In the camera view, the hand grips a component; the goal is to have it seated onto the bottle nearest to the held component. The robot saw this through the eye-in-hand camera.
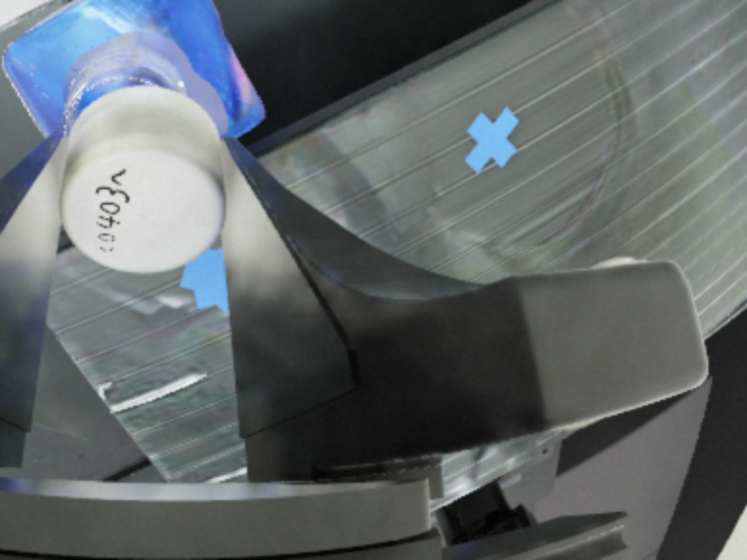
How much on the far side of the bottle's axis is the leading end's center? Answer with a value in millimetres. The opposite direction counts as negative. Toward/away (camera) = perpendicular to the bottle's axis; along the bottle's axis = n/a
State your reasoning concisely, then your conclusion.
Leading end at (144, 154), bottle at (122, 134)
Gap along the axis ≈ 5.6 mm
Pushed straight on, it lands at (144, 147)
Its miss has a component of 11.9 px to the far side
Scale that way ≈ 3.51 px/mm
Offset = 11.9 / 3.51 = 3.4 mm
=> +3.4
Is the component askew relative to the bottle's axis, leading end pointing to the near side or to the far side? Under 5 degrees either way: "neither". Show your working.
Leading end at (144, 154)
20 mm back along its center line: (143, 201)
If it were straight, that would be at (145, 182)
The difference has a component of 19.4 px to the far side
At about 3.94 px/mm, that's 19.4 / 3.94 = 4.9 mm
Its rear end leans asin(4.9 / 20) = 14° that way, so its leading end points to the near side
=> near side
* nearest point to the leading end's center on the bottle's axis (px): (121, 141)
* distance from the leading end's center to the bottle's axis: 6.9 mm
